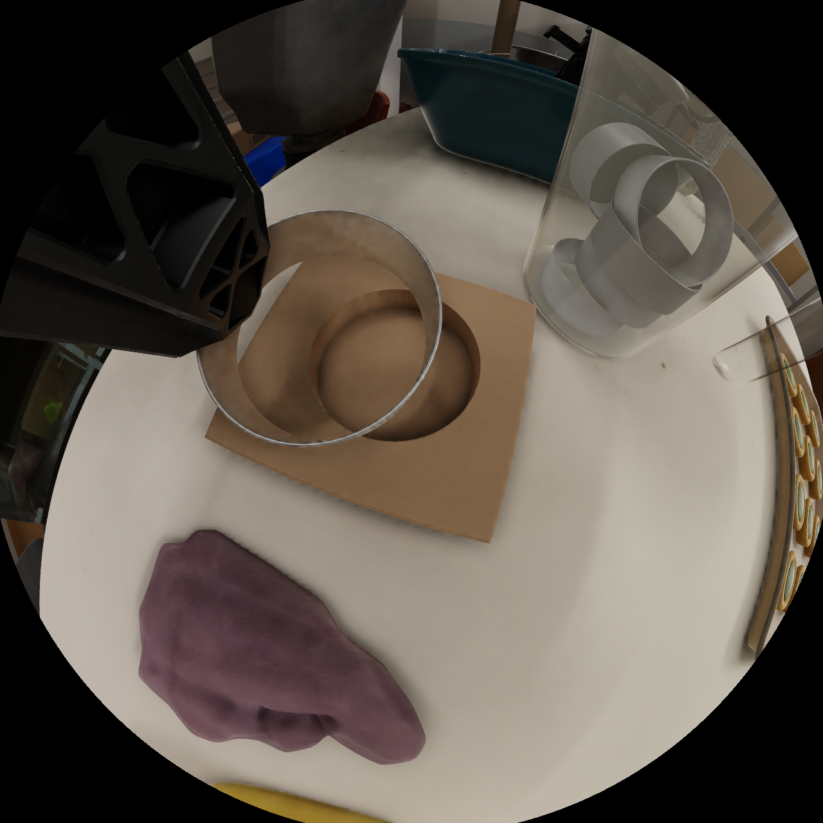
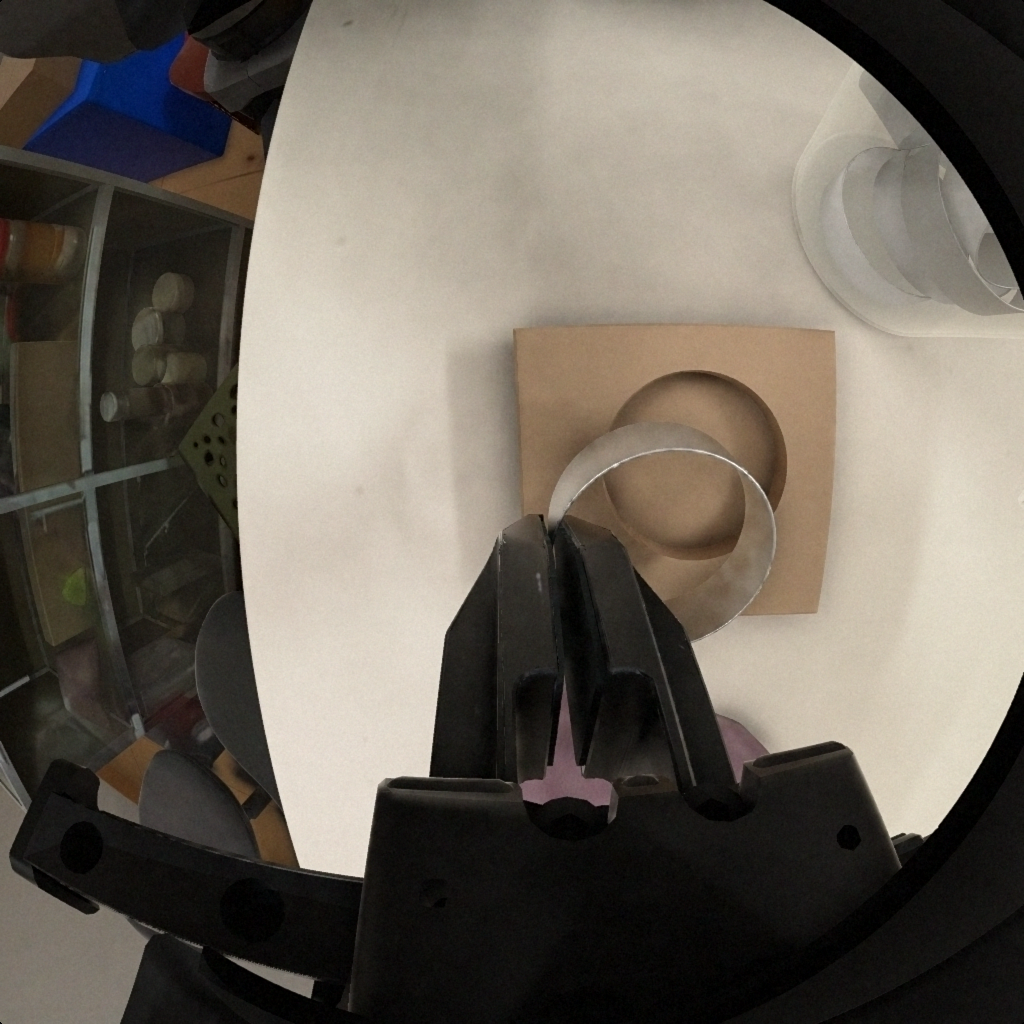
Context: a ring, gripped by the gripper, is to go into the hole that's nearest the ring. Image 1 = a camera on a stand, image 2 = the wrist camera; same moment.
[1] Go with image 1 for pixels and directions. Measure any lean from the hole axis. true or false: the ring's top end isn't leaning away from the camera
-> true
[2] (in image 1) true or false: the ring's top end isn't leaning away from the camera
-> true
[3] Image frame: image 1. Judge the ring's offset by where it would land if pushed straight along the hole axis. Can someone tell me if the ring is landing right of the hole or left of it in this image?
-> It's landing left of it.
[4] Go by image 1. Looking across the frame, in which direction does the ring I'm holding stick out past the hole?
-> To the left.
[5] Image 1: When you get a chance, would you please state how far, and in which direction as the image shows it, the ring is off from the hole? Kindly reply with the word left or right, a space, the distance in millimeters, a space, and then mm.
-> left 16.4 mm
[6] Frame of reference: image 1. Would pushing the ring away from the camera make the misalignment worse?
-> No
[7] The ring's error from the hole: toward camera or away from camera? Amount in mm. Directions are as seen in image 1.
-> Toward camera, 1.5 mm.
